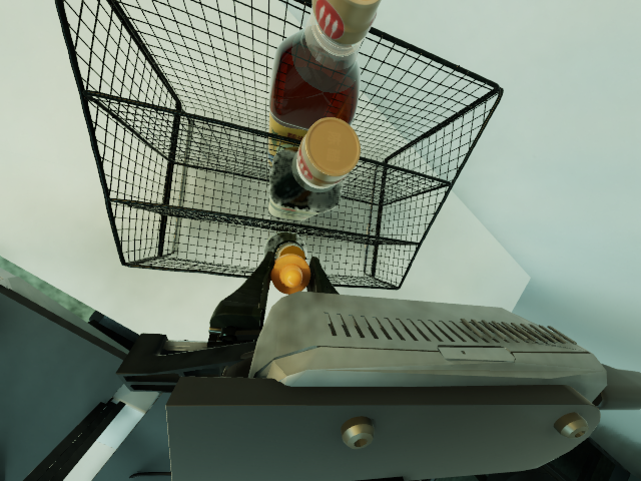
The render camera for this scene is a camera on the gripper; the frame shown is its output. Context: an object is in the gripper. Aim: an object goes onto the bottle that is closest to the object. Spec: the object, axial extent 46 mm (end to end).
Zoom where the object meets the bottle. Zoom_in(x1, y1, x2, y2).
zoom_in(230, 230, 340, 340)
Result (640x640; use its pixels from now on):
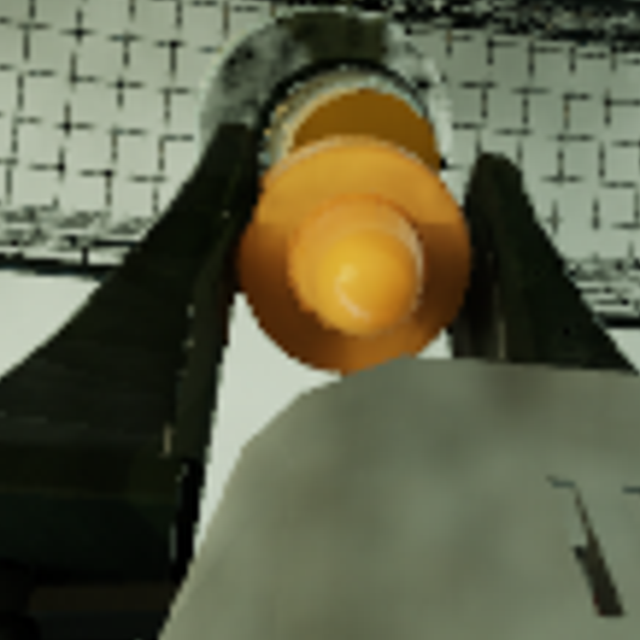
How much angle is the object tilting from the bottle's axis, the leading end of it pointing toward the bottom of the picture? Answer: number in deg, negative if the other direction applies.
4
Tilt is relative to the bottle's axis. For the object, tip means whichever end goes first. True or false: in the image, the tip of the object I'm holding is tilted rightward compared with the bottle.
True
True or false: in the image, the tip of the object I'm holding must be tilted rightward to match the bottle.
False
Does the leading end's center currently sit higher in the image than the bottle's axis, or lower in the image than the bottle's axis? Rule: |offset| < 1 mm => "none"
Lower
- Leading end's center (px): (350, 246)
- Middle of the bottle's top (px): (364, 167)
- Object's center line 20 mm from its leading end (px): (358, 262)
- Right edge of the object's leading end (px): (459, 241)
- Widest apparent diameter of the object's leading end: 225 px
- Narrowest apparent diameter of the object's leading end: 217 px
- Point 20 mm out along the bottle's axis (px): (381, 182)
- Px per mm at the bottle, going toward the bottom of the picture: 6.0
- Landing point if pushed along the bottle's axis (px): (333, 219)
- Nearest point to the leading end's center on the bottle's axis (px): (386, 186)
